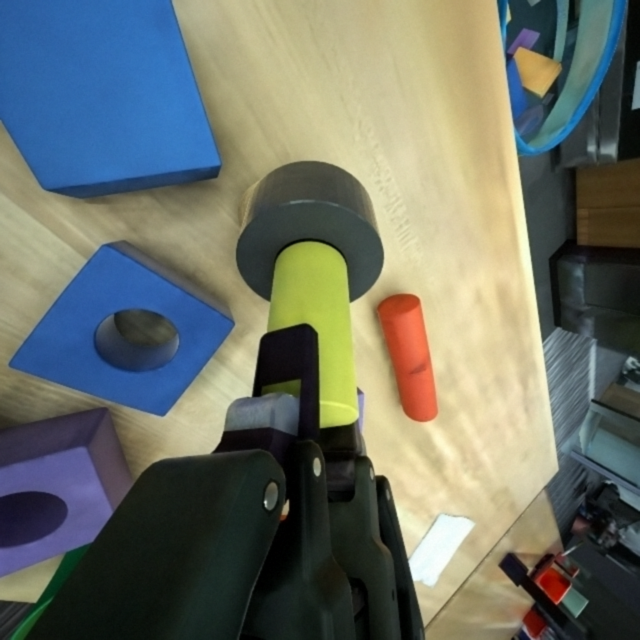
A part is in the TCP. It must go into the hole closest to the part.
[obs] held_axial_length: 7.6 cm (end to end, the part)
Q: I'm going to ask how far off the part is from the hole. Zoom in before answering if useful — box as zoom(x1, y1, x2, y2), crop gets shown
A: zoom(240, 210, 370, 340)
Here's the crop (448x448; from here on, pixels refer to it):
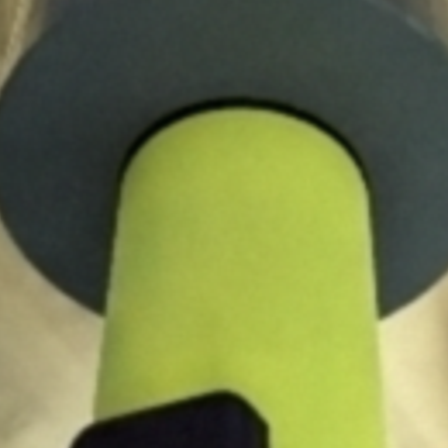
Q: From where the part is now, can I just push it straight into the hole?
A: Yes. It's lined up and straight, so push it straight in.
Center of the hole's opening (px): (243, 205)
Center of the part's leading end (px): (245, 207)
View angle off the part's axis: 45°
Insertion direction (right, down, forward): [-0.02, -0.82, 0.57]
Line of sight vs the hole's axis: 44°
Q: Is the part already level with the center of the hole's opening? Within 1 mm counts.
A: Yes
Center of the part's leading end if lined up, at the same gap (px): (243, 207)
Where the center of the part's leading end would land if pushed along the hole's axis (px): (245, 205)
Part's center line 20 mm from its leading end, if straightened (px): (244, 308)
